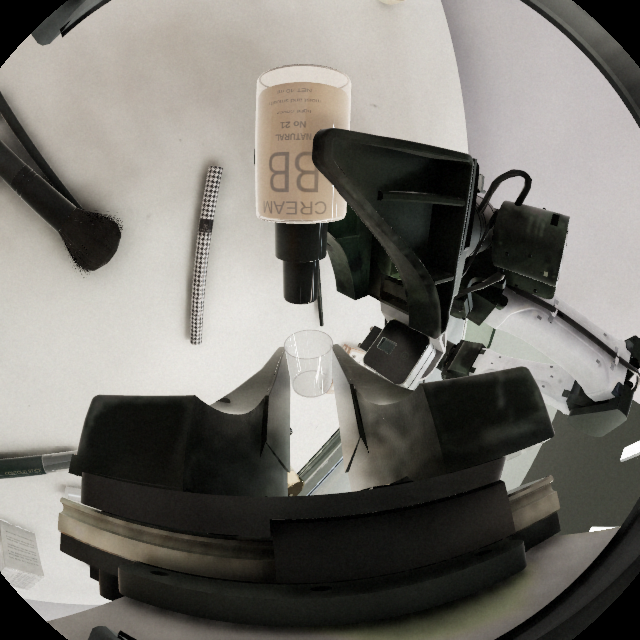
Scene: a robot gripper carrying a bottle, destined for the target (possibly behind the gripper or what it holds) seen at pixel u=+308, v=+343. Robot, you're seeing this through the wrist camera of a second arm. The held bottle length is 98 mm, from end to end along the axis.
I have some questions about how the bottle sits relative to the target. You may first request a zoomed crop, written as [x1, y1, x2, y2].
[200, 170, 430, 400]
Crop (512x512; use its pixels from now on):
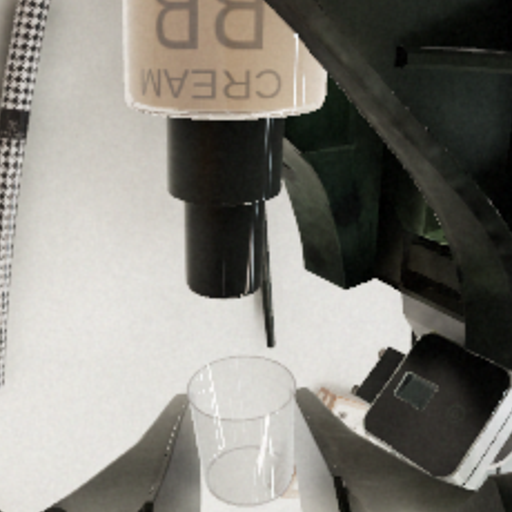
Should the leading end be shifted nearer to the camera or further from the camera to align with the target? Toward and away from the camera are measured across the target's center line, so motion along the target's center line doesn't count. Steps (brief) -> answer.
Leading end at x=224, y=285, target at x=241, y=385
Gap along the axis ≈ 16.6 mm
Pushed straight in, it lands at x=229, y=351
Its miss has a component of 34.6 px further from the camera
Scale that way ≈ 2.66 px/mm
Offset = 34.6 / 2.66 = 13.0 mm
=> Nearer
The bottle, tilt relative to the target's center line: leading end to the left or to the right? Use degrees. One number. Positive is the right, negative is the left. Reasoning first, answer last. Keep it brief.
Leading end at x=224, y=285
50 mm back along its center line: x=225, y=39
If it were straight, that would be at x=205, y=40
The difference has a component of 20.0 px to the right
At about 5.52 px/mm, that's 20.0 / 5.52 = 3.6 mm
Its back end leans asin(3.6 / 50) = 4° that way, so its leading end points to the left
=> -4
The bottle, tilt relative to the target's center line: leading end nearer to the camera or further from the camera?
Nearer
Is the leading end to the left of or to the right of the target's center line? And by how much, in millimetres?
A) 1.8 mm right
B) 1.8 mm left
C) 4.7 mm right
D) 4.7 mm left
B
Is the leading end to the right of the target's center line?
No
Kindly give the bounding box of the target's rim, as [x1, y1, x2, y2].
[189, 356, 293, 418]
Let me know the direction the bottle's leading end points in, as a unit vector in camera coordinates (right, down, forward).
[-0.03, 0.87, 0.49]
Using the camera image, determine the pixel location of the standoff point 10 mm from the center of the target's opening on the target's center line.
x=238, y=344
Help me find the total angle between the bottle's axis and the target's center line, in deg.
5 degrees
